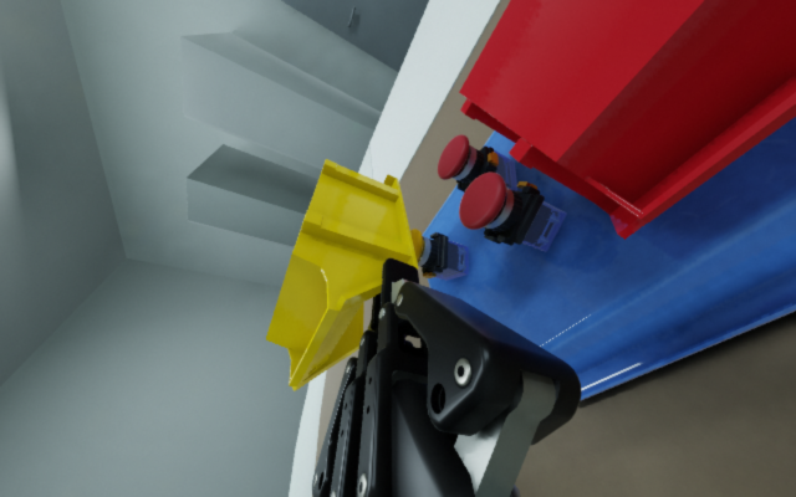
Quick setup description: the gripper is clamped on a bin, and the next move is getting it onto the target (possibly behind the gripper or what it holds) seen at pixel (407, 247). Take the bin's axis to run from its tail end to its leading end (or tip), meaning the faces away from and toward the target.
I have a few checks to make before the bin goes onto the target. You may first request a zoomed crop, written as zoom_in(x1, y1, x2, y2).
zoom_in(220, 190, 460, 430)
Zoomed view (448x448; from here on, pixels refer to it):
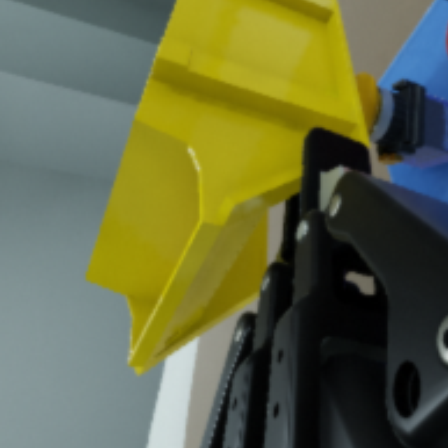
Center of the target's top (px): [348, 107]
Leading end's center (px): [299, 122]
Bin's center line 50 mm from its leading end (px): [207, 94]
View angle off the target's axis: 65°
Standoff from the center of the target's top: 20 mm
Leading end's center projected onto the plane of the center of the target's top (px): [332, 131]

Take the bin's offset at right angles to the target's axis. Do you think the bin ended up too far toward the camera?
No

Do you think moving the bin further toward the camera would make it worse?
No

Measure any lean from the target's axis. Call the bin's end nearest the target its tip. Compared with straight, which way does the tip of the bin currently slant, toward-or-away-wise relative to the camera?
Toward the camera

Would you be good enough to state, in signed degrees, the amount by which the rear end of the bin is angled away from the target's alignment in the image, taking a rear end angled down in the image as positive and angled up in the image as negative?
-2°
